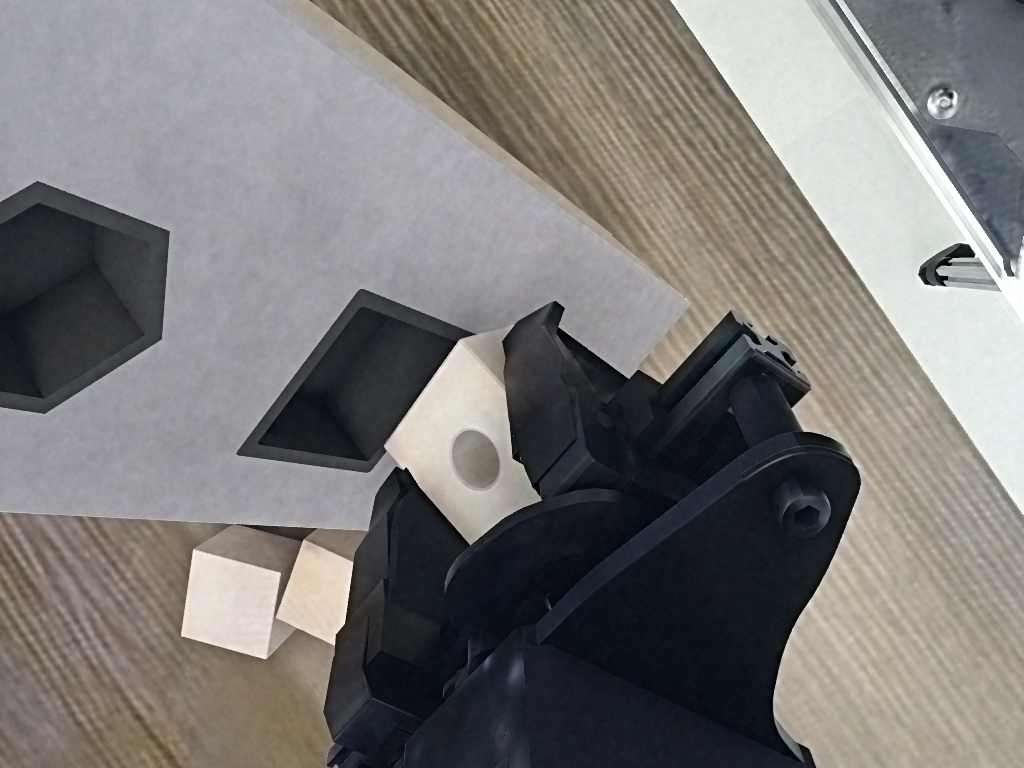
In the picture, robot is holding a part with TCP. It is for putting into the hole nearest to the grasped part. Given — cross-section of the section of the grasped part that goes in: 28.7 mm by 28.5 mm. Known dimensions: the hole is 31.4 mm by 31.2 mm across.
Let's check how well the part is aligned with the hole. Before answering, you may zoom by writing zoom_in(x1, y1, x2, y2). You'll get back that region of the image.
zoom_in(160, 90, 650, 580)
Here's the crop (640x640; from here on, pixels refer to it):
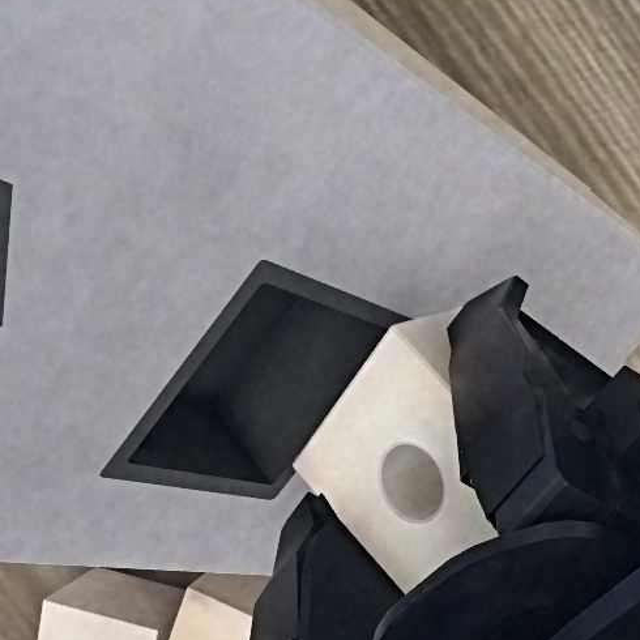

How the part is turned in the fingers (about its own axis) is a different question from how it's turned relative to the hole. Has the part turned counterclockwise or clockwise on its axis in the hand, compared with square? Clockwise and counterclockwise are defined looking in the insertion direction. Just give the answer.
counterclockwise

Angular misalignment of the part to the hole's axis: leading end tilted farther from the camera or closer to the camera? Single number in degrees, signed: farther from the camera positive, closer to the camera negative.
-12.1

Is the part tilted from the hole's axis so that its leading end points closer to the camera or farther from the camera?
closer

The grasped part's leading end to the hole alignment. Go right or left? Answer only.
left

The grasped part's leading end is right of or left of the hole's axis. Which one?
right

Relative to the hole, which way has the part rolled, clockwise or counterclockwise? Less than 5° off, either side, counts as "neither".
counterclockwise

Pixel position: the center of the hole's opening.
(268, 393)

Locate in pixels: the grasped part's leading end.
(403, 374)

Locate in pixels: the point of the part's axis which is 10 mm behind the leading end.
(449, 426)

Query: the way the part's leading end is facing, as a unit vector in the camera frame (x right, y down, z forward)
[-0.64, -0.71, 0.29]

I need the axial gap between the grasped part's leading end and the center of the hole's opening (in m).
0.0117

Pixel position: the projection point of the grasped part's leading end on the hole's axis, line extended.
(313, 447)

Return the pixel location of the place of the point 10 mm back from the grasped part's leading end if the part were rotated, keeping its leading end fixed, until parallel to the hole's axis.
(446, 421)

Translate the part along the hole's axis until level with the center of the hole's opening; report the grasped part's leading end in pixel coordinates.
(356, 323)
